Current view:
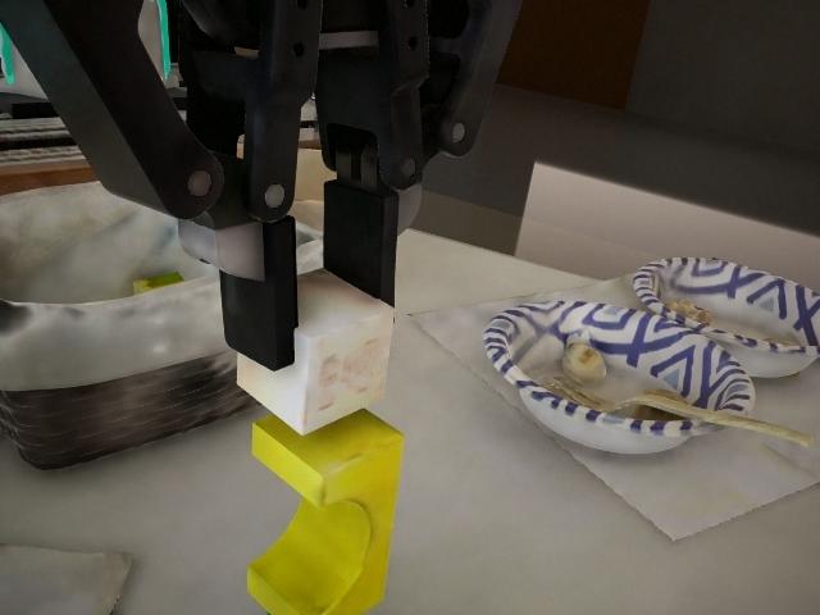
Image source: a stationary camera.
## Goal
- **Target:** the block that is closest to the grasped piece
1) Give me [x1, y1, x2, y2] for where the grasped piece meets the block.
[170, 260, 480, 570]
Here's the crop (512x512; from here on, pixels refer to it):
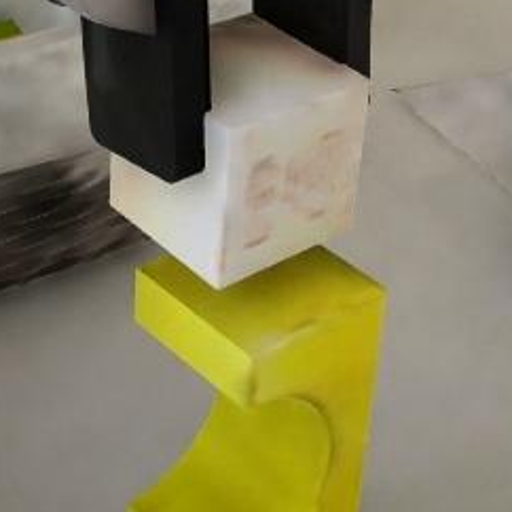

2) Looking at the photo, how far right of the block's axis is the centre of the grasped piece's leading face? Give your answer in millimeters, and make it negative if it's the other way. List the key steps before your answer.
Leading end at (230, 217), block at (262, 278)
Gap along the axis ≈ 7.7 mm
Pushed straight on, it lands at (228, 257)
Its miss has a component of 35.4 px left
Scale that way ≈ 6.11 px/mm
Offset = 35.4 / 6.11 = 5.8 mm
Answer: -5.8

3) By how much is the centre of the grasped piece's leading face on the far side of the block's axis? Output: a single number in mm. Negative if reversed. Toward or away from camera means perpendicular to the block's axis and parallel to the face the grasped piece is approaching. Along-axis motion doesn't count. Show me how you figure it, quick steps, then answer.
Leading end at (230, 217), block at (262, 278)
Gap along the axis ≈ 7.7 mm
Pushed straight on, it lands at (228, 257)
Its miss has a component of 18.9 px away from the camera
Scale that way ≈ 3.43 px/mm
Offset = 18.9 / 3.43 = 5.5 mm
Answer: 5.5

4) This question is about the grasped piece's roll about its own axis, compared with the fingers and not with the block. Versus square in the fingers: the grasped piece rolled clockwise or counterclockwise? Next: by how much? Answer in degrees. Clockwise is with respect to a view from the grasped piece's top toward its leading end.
clockwise, 1°

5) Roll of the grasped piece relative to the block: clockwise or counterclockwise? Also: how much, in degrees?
0°

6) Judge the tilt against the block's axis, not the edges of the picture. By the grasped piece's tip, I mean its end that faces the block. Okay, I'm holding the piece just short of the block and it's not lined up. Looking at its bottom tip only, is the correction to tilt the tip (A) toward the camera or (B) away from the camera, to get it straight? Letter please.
A

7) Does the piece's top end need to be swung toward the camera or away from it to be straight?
The top end needs to be swung away from the camera.

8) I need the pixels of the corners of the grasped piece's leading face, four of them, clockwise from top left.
(107, 205), (242, 153), (352, 230), (217, 292)

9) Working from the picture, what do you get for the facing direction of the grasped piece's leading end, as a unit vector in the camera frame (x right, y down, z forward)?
[-0.13, 0.88, 0.47]

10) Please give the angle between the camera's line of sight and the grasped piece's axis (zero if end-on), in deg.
55°

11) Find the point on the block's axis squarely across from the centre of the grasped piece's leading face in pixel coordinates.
(265, 238)

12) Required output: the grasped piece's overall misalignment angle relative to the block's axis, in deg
3°
